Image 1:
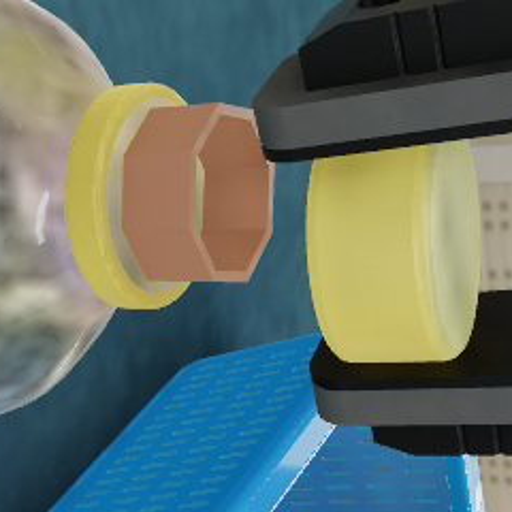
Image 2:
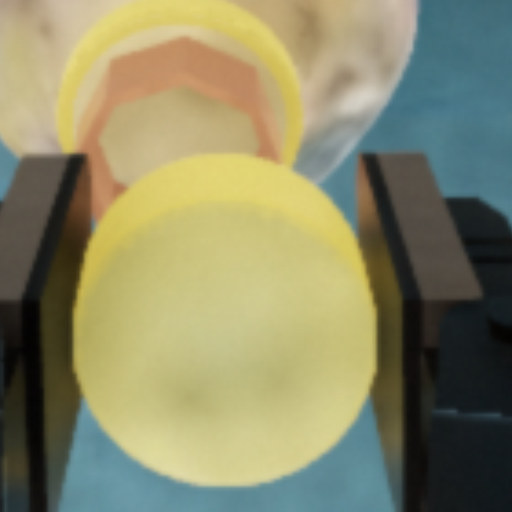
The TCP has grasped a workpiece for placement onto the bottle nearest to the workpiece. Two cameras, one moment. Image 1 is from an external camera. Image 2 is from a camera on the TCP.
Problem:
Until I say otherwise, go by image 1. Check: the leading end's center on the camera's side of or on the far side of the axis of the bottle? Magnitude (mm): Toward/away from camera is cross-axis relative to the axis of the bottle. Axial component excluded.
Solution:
camera's side, 2.0 mm
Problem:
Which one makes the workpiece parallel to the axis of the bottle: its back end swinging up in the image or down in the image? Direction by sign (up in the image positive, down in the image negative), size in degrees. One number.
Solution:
-3
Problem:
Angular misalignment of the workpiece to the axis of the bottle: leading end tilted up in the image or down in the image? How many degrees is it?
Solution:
down, 3°
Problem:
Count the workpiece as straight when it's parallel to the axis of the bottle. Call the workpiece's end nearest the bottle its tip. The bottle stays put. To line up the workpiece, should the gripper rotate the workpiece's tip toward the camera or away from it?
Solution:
Rotate the tip 8° away from the camera.
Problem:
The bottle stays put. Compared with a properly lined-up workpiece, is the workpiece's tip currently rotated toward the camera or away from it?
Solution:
The tip is rotated 8° toward the camera.
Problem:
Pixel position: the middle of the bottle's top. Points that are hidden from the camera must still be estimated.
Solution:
(233, 194)
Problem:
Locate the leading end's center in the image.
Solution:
(339, 242)
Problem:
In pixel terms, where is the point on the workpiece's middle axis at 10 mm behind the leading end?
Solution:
(424, 236)
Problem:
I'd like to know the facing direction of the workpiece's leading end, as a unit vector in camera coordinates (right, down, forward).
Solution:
[-0.85, 0.00, 0.53]
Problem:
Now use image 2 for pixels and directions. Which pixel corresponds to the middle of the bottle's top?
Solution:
(177, 170)
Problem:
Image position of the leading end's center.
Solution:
(223, 283)
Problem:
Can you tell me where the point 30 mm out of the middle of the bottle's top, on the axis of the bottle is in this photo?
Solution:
(172, 335)
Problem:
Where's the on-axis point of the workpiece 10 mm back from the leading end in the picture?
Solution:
(224, 330)
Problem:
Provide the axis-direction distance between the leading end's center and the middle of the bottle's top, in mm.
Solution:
15.5 mm
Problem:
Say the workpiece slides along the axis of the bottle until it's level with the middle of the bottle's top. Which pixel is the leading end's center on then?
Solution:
(221, 204)
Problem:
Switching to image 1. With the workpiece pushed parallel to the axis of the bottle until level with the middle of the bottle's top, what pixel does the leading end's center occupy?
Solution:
(225, 243)
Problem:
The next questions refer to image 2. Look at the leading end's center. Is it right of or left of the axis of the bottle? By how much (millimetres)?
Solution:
right, 5.0 mm
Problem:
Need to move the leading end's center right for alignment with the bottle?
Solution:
no
